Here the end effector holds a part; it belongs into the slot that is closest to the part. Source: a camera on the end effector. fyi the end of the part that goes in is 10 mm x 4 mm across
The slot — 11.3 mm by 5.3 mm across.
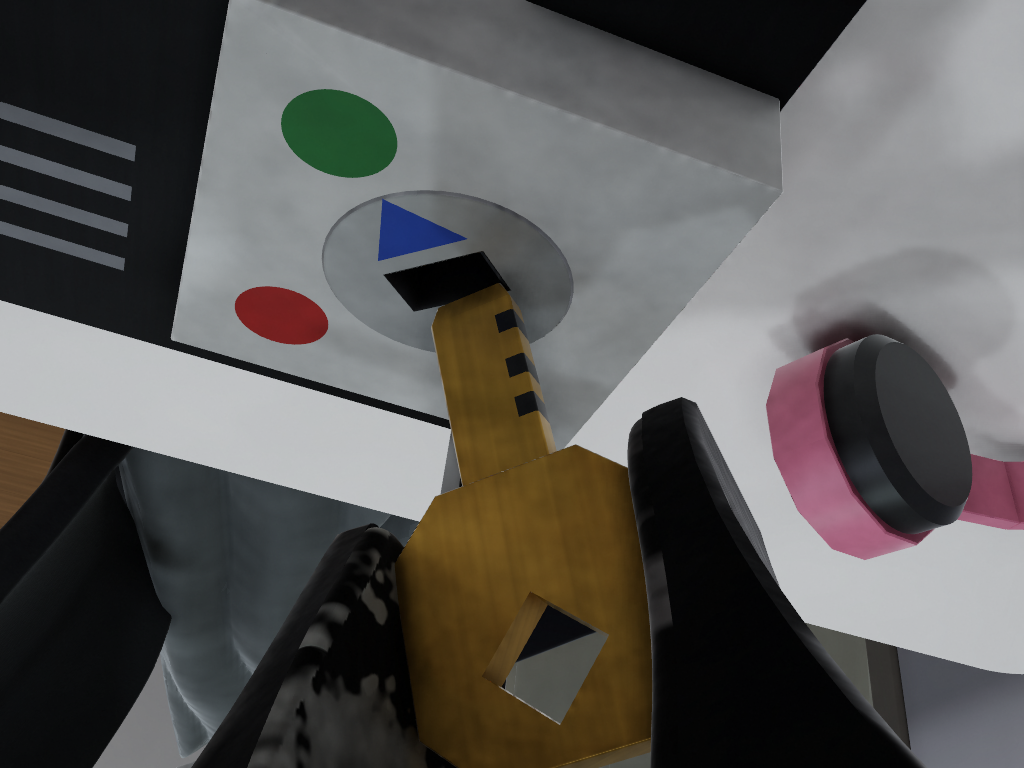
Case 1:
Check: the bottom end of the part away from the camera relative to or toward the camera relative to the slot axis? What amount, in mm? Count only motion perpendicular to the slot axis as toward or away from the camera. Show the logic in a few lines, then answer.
Leading end at (471, 298), slot at (447, 282)
Gap along the axis ≈ 2.4 mm
Pushed straight in, it lands at (473, 282)
Its miss has a component of 4.6 px toward the camera
Scale that way ≈ 5.32 px/mm
Offset = 4.6 / 5.32 = 0.9 mm
So: 0.9 mm toward

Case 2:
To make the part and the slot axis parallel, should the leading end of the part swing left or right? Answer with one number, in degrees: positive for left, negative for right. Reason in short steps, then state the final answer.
Leading end at (471, 298)
50 mm back along its center line: (567, 724)
If it were straight, that would be at (398, 726)
The difference has a component of 166.8 px right
At about 10.88 px/mm, that's 166.8 / 10.88 = 15.3 mm
Its rear end leans asin(15.3 / 50) = 18° that way, so its leading end points left
So: -18

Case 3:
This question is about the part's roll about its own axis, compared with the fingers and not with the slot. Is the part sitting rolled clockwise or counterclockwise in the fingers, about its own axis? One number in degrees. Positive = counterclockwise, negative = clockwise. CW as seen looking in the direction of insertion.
-4

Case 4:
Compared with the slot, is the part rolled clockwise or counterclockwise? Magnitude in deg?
4° clockwise
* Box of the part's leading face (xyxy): [431, 277, 511, 318]
